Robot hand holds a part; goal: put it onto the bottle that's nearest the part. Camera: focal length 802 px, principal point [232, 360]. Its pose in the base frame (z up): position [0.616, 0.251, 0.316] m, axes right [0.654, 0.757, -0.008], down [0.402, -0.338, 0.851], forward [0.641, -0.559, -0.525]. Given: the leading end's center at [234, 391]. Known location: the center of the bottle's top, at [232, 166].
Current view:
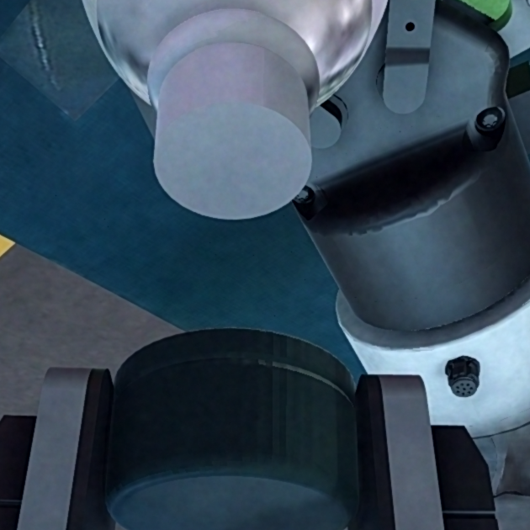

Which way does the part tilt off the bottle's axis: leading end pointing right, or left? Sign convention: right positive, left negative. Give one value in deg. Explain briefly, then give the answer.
Leading end at [234, 391]
10 mm back along its center line: [232, 461]
If it were straight, that would be at [233, 461]
The difference has a component of 1.1 px left
At about 7.96 px/mm, that's 1.1 / 7.96 = 0.1 mm
Its back end leans asin(0.1 / 10) = 1° that way, so its leading end points right
Final answer: 1
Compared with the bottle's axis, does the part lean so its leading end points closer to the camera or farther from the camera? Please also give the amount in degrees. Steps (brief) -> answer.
Leading end at [234, 391]
10 mm back along its center line: [232, 461]
If it were straight, that would be at [233, 461]
The difference has a component of 0.2 px farther from the camera
At about 3.33 px/mm, that's 0.2 / 3.33 = 0.1 mm
Its back end leans asin(0.1 / 10) = 1° that way, so its leading end points closer to the camera
Final answer: 1° closer
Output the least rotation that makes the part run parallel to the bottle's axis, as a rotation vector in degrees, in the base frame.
[-1, 0, 0]
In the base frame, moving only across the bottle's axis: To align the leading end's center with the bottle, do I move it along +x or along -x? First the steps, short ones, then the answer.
Move right ≈ -0.6 mm, along [0.66, 0.75, 0.00]
Move farther from the camera ≈ 6.7 mm, along [0.75, -0.66, 0.00]
x: -0.6 × 0.66 + 6.7 × 0.75 = 4.6 mm
Final answer: +x
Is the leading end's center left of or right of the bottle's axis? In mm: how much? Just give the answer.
0.6 mm right
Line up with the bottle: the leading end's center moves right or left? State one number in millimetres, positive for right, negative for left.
-0.6
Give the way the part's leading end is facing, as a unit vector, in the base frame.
[0.00, 0.01, -1.00]
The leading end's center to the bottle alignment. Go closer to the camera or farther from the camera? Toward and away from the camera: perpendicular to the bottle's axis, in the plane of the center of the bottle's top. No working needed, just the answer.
Farther
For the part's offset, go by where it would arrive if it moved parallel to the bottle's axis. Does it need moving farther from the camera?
Yes.
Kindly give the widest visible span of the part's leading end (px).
241
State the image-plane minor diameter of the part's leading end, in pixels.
119
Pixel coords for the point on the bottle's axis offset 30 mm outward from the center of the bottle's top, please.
[231, 309]
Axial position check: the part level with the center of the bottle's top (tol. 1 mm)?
No
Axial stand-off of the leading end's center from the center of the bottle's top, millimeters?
48.0 mm
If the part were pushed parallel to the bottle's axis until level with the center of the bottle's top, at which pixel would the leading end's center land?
[236, 136]
